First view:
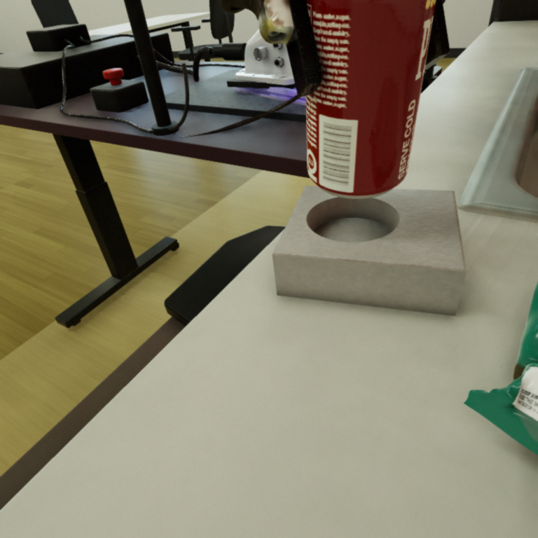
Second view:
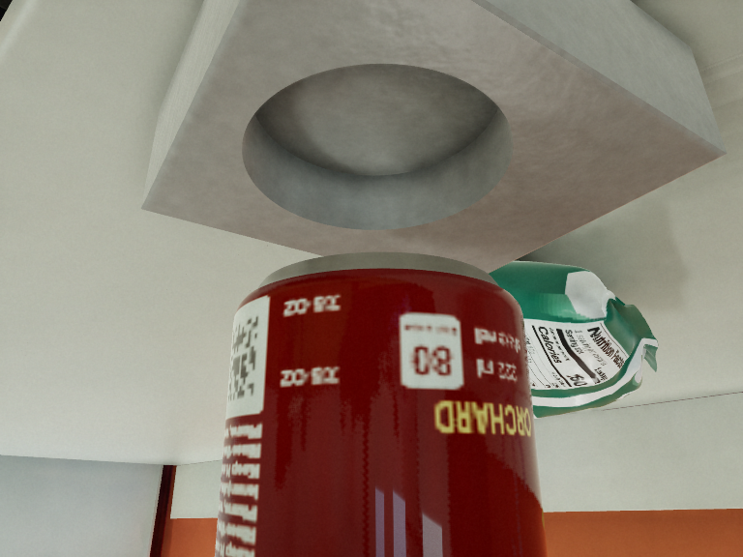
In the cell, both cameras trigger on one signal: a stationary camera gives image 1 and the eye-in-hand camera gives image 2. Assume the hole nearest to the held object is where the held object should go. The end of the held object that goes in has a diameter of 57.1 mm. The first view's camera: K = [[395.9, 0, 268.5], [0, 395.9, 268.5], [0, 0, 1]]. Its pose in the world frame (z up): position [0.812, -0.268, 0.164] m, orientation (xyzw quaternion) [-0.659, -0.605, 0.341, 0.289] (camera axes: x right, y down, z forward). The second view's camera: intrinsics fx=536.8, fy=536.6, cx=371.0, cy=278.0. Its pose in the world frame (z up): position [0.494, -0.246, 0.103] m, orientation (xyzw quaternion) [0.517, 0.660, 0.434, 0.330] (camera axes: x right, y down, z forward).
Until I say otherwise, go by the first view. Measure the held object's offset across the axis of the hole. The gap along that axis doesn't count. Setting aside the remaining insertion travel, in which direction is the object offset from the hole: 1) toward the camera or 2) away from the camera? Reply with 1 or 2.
1
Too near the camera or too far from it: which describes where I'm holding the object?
Too near the camera.
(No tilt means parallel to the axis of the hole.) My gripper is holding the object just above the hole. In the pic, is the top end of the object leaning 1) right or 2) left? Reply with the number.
1
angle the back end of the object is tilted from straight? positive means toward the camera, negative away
+5°
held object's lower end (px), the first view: (355, 177)
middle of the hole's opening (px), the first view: (352, 216)
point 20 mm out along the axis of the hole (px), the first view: (352, 188)
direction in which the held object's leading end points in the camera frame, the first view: [0.08, 0.74, 0.67]
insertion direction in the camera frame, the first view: [0.10, 0.79, 0.60]
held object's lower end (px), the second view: (377, 293)
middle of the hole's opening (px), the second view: (377, 165)
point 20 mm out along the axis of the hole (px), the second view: (379, 245)
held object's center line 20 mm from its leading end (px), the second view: (379, 390)
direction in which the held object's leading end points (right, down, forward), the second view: [-0.01, -0.95, 0.32]
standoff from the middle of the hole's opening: 29.0 mm
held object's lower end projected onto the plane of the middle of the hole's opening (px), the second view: (375, 176)
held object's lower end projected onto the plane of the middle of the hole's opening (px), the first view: (354, 220)
